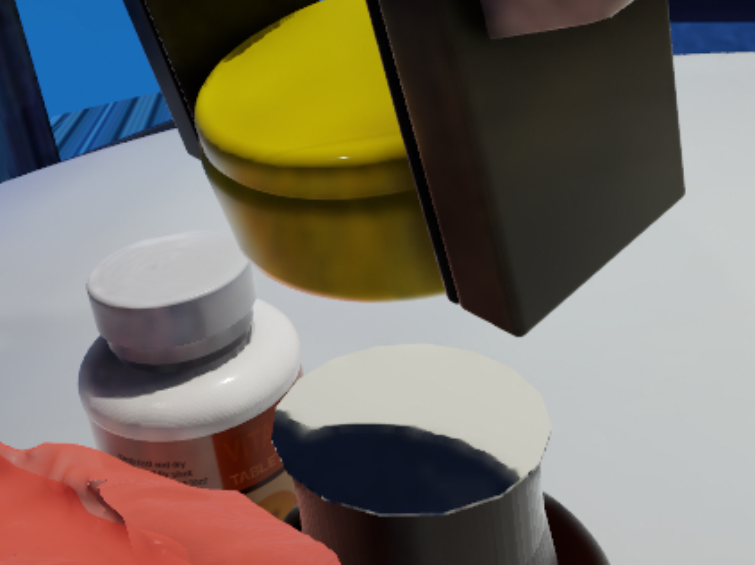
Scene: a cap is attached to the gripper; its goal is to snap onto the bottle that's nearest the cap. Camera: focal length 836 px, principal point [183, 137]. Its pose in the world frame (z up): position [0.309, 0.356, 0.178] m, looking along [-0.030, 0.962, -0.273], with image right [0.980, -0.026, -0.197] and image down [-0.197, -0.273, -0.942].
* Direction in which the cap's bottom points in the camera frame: [0.32, 0.84, 0.44]
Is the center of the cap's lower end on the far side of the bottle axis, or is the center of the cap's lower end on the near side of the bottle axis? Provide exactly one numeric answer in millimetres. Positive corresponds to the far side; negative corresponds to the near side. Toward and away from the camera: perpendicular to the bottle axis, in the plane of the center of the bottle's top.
-11
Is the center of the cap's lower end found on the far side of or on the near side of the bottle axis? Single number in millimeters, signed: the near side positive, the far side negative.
+11
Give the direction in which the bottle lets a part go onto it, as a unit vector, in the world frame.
[0.00, 0.00, -1.00]
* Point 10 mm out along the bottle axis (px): [395, 351]
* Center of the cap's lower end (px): [408, 175]
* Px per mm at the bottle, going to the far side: 4.7
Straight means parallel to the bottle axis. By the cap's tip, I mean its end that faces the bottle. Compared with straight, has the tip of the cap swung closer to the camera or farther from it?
farther
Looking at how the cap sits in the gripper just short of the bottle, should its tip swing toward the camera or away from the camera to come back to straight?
Its tip should swing 12.3° toward the camera.
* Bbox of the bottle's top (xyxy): [271, 344, 549, 513]
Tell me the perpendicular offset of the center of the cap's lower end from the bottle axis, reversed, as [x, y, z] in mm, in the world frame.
[-1.9, 12.0, 0.0]
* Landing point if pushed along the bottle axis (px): [448, 473]
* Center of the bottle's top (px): [404, 416]
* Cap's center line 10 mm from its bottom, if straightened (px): [396, 86]
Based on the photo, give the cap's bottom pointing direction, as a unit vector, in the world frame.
[0.14, 0.19, -0.97]
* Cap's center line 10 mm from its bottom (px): [388, 95]
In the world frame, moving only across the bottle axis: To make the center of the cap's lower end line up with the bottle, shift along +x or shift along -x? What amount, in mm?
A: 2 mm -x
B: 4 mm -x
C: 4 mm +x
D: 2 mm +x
A
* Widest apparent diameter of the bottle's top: 278 px
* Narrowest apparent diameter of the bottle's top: 169 px
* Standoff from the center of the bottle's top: 38 mm
